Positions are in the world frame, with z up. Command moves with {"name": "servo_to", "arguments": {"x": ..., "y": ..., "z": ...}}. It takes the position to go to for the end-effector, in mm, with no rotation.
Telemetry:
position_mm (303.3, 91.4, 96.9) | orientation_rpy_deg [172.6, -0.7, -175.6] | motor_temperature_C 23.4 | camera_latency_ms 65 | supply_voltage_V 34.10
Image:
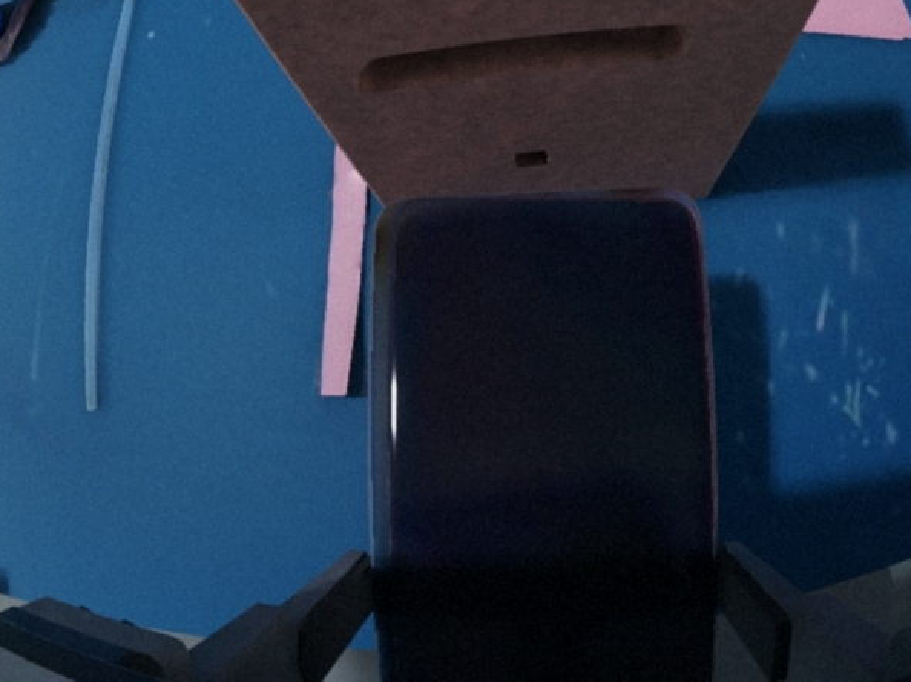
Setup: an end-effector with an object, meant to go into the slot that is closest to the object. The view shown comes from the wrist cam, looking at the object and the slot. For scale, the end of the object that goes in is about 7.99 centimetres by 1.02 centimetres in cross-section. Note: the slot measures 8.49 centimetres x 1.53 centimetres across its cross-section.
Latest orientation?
[172.6, -0.7, -175.6]
